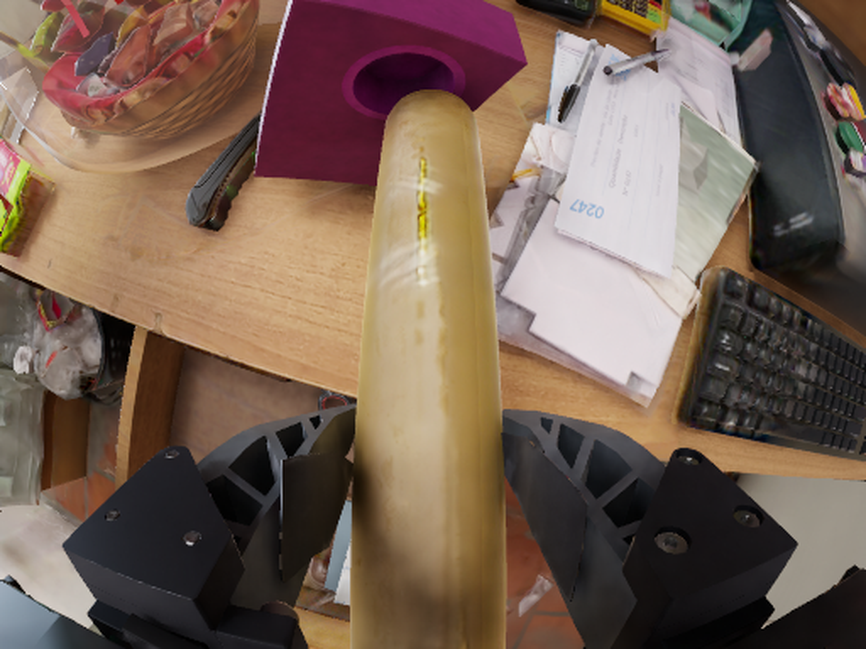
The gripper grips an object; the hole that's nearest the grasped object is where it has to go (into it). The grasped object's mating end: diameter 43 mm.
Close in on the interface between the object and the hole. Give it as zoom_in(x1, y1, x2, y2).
zoom_in(210, 0, 670, 460)
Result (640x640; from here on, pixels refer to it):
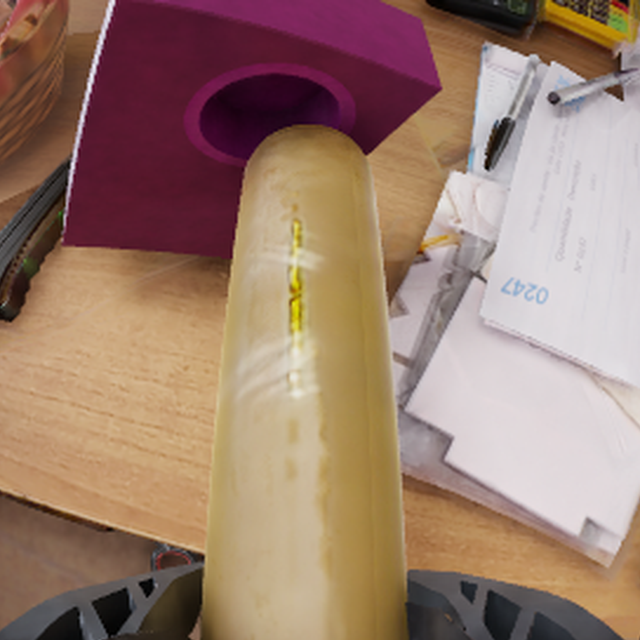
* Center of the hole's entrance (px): (270, 121)
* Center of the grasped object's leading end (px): (308, 172)
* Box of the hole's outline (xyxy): [198, 73, 341, 160]
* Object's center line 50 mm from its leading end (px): (307, 277)
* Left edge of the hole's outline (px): (199, 130)
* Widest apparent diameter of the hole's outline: 143 px
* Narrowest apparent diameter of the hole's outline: 86 px
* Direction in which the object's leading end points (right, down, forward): [0.00, -0.92, 0.40]
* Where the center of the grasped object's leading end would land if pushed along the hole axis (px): (306, 152)
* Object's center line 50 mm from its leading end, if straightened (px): (321, 305)
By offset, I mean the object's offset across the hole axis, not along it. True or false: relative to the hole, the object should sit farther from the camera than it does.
False
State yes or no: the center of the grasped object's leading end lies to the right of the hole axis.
Yes
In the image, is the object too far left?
No
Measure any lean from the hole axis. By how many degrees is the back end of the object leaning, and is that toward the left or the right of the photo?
4°, toward the left.
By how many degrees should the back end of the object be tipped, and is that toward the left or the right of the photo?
4°, toward the right.
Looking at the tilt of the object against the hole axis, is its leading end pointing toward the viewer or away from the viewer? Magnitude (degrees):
Away, 19 deg
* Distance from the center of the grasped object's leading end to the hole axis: 2.2 cm
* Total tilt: 20 deg
